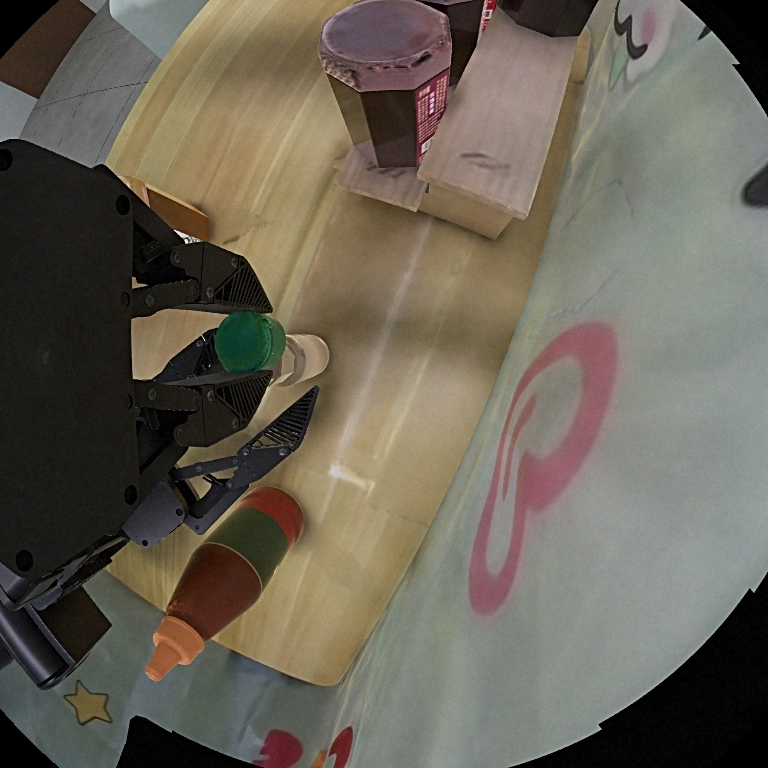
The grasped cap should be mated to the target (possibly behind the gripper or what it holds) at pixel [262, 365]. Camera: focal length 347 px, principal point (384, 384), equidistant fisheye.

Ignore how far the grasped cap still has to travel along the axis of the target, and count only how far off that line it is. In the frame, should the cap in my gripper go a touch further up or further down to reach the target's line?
down
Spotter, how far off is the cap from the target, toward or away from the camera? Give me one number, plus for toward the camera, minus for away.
+3.6 mm
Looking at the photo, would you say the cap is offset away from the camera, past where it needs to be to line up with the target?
No
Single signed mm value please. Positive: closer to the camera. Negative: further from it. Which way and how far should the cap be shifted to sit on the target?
-3.6
